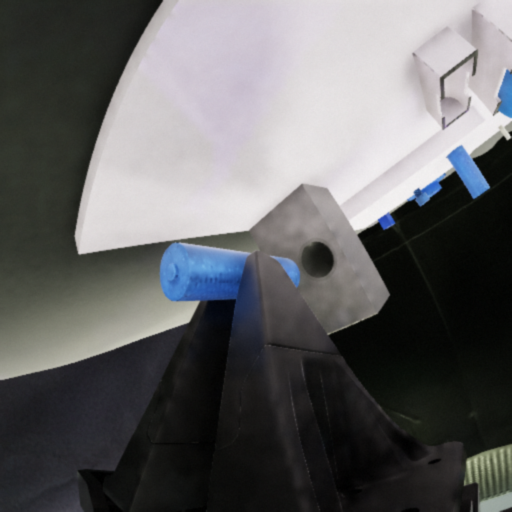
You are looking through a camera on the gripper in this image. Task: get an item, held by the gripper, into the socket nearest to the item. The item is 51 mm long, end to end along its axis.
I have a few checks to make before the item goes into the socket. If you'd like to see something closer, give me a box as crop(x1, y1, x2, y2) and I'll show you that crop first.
crop(170, 200, 380, 410)
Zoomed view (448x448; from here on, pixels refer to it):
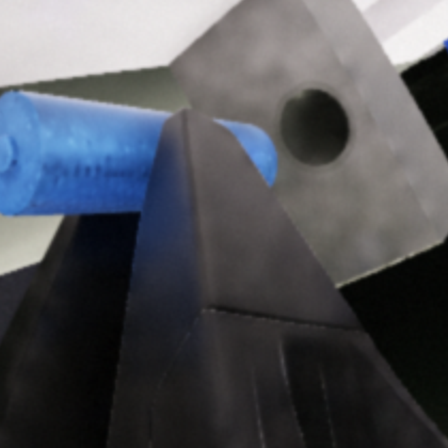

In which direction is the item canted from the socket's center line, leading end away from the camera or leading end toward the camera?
away

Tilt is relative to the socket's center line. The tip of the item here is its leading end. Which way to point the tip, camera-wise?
Toward the camera.

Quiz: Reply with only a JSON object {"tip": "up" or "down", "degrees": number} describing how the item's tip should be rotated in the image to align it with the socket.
{"tip": "up", "degrees": 12}

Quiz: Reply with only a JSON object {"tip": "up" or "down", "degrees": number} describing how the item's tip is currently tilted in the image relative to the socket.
{"tip": "down", "degrees": 12}

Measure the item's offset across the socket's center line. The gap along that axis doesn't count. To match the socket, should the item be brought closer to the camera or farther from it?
Closer

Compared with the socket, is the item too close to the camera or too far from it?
Too far

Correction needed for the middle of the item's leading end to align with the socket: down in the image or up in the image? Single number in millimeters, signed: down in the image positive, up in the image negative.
-2.0

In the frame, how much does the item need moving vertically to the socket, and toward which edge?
2.0 mm, toward the top edge
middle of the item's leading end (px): (244, 164)
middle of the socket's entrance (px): (313, 127)
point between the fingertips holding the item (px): (156, 145)
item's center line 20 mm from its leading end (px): (173, 161)
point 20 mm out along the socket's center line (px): (264, 145)
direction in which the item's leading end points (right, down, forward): [0.63, 0.09, 0.77]
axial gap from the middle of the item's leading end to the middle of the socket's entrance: 22.0 mm
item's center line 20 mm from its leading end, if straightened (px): (173, 191)
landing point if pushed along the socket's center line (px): (300, 142)
